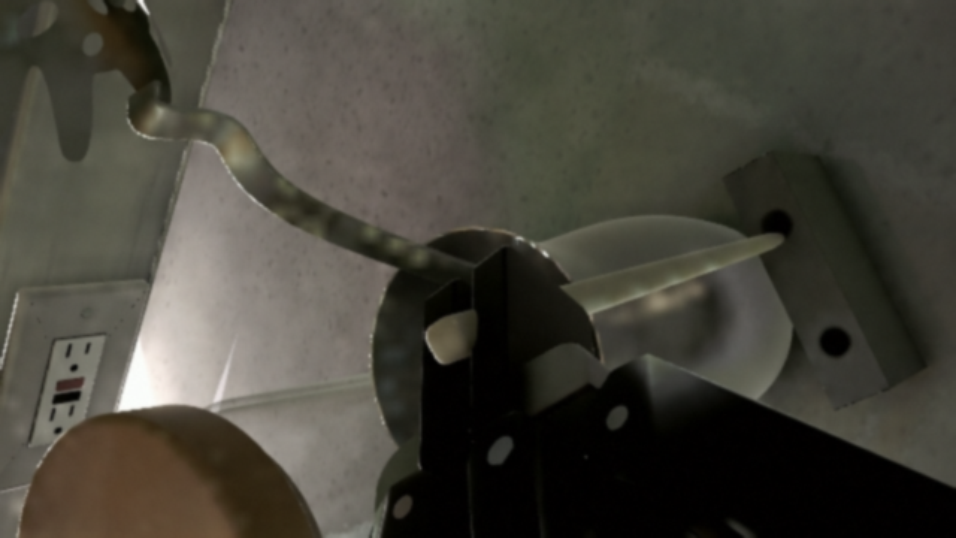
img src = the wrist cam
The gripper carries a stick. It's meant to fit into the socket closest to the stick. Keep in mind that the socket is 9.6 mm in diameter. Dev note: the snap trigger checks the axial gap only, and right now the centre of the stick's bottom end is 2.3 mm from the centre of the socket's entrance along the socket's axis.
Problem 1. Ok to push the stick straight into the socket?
Not yet. Tilt the stick's tail end 3° toward the top of the picture and 7° away from the viewer, pivoting on its leading end. Shift the stick 4.4 mm toward the top of the picture and 1.9 mm away from the viewer. Then guide it straight in.
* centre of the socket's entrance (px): [776, 225]
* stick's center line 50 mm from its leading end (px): [744, 249]
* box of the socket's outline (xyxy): [762, 211, 790, 239]
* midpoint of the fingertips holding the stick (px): [509, 302]
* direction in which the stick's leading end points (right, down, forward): [0.47, -0.09, 0.88]
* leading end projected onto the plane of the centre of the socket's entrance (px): [783, 237]
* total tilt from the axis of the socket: 7°
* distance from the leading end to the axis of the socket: 4.8 mm
